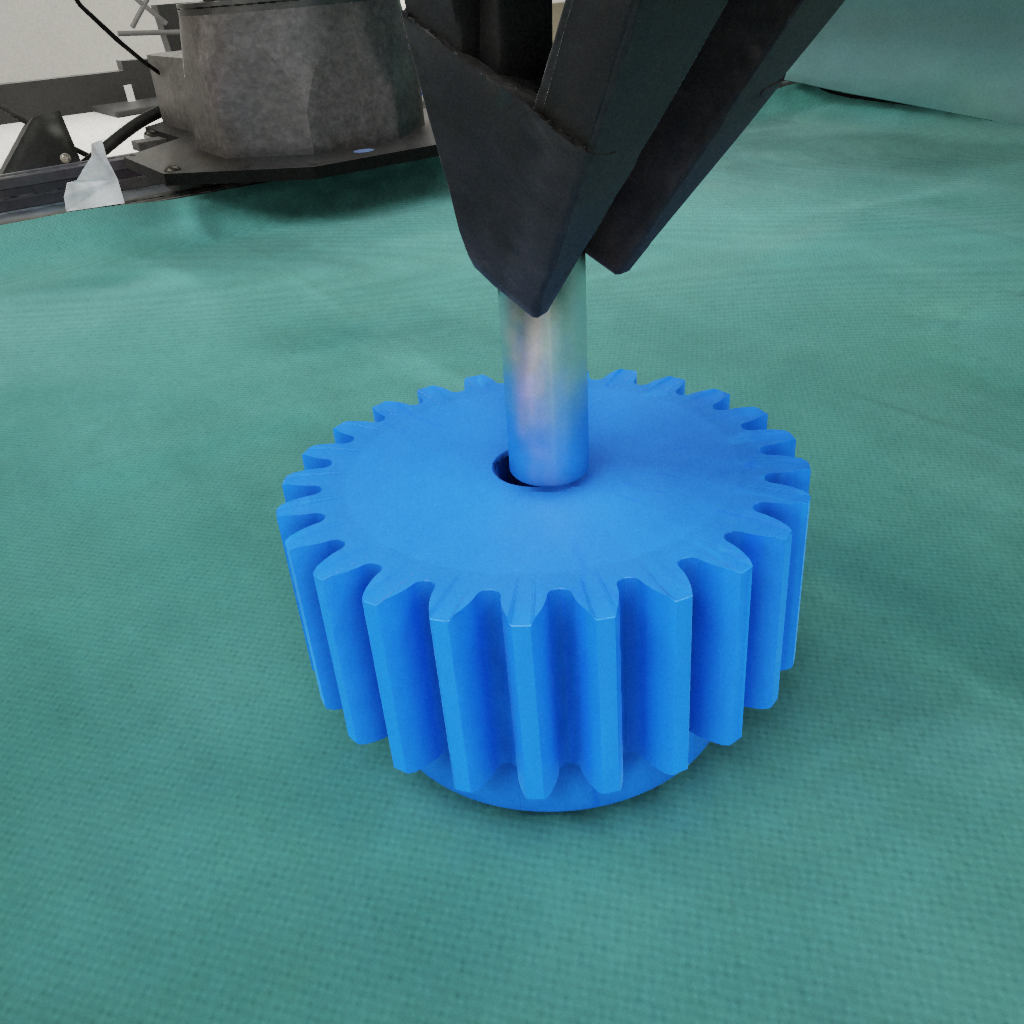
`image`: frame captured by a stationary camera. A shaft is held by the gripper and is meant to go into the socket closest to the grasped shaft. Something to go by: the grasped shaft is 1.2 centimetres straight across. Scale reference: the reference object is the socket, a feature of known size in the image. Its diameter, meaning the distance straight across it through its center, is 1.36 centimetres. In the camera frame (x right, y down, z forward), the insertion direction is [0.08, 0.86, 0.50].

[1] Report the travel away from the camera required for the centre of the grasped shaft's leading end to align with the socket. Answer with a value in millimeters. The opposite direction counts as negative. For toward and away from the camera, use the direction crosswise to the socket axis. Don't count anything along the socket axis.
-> 4
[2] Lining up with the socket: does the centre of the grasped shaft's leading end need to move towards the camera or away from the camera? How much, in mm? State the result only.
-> away, 4 mm
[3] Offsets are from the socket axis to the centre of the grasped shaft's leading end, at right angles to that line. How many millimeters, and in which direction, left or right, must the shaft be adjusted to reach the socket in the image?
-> 1 mm, left
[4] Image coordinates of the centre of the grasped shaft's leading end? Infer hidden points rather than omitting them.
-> (549, 468)
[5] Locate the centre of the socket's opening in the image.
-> (539, 463)
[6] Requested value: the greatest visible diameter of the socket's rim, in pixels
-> 88 px
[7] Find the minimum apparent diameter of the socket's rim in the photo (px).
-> 40 px
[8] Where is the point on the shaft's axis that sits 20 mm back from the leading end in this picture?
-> (544, 343)
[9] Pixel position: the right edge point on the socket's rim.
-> (583, 460)
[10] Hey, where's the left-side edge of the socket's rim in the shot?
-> (495, 466)
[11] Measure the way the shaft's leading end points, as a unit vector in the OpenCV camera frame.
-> [0.06, 0.86, 0.52]
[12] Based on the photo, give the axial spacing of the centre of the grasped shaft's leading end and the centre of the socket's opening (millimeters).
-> 1 mm
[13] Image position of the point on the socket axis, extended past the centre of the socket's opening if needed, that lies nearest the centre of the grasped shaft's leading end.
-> (539, 458)
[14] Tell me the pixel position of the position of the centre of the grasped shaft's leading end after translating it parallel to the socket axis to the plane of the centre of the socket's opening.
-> (549, 474)
